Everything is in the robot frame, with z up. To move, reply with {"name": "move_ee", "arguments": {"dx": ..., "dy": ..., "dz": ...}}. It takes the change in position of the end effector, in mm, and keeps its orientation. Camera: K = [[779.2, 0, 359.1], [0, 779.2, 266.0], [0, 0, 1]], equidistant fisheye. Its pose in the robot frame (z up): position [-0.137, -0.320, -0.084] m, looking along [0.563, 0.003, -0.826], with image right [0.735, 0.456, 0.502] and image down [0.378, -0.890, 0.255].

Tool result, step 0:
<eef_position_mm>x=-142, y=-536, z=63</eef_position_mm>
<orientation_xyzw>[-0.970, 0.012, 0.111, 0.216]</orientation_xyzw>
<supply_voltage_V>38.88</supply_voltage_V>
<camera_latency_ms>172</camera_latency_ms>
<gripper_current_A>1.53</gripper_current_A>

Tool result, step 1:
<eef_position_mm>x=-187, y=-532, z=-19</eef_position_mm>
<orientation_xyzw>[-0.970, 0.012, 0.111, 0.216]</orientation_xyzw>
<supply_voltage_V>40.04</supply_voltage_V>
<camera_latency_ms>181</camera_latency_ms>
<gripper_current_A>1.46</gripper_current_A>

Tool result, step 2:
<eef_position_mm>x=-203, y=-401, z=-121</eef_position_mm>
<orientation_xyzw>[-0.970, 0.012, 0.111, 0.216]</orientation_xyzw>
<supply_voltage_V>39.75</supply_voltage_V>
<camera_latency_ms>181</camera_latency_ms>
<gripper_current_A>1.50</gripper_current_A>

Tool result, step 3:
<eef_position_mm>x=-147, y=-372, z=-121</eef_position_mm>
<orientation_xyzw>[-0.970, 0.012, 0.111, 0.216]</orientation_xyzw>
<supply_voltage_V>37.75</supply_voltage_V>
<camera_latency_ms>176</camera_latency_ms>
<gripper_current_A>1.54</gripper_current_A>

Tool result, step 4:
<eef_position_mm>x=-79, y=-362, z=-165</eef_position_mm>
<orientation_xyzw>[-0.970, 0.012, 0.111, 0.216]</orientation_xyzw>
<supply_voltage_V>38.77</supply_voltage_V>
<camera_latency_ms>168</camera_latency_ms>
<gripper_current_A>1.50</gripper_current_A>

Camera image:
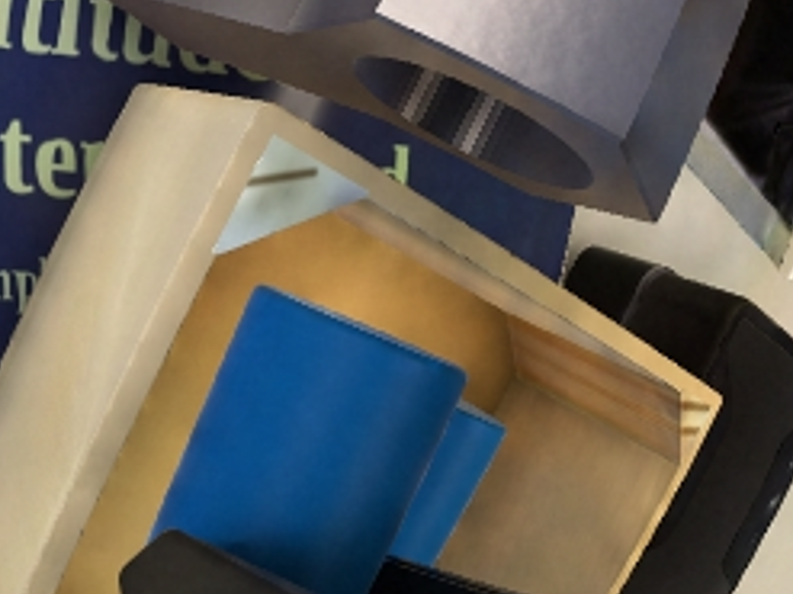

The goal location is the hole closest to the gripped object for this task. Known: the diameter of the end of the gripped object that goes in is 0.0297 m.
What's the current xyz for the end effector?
x=-79, y=-362, z=-165
